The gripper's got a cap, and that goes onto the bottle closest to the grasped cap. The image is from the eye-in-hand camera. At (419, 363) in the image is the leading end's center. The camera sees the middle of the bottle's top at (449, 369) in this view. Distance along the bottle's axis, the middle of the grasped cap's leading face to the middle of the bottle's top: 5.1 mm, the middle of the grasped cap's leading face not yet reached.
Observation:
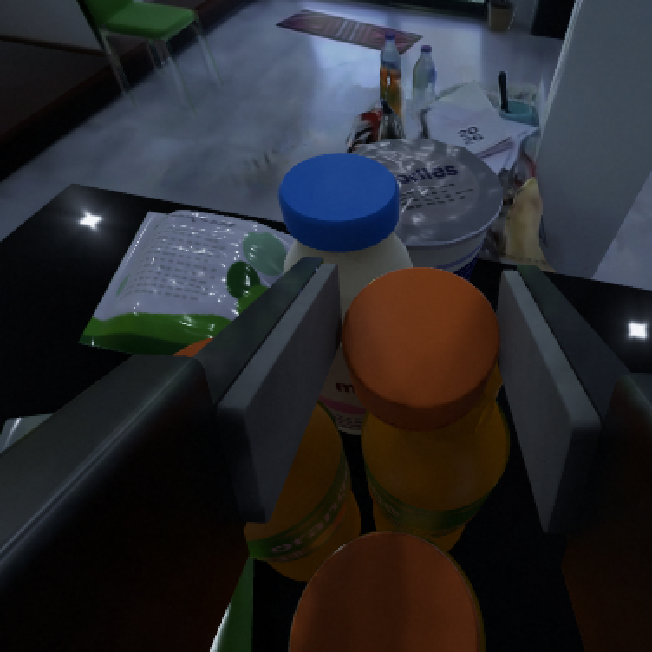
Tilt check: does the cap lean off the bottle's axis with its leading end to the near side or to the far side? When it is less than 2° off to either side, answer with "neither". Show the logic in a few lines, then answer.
Leading end at (419, 363)
10 mm back along its center line: (420, 346)
If it were straight, that would be at (421, 339)
The difference has a component of 6.6 px to the near side
At about 3.81 px/mm, that's 6.6 / 3.81 = 1.7 mm
Its back end leans asin(1.7 / 10) = 10° that way, so its leading end points to the far side
Answer: far side

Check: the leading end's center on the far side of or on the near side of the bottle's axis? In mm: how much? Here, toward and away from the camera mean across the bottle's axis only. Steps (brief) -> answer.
Leading end at (419, 363), bottle at (449, 369)
Gap along the axis ≈ 5.1 mm
Pushed straight on, it lands at (418, 374)
Its miss has a component of 10.2 px to the near side
Scale that way ≈ 3.47 px/mm
Offset = 10.2 / 3.47 = 2.9 mm
Answer: near side, 2.9 mm
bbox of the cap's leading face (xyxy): [350, 304, 487, 432]
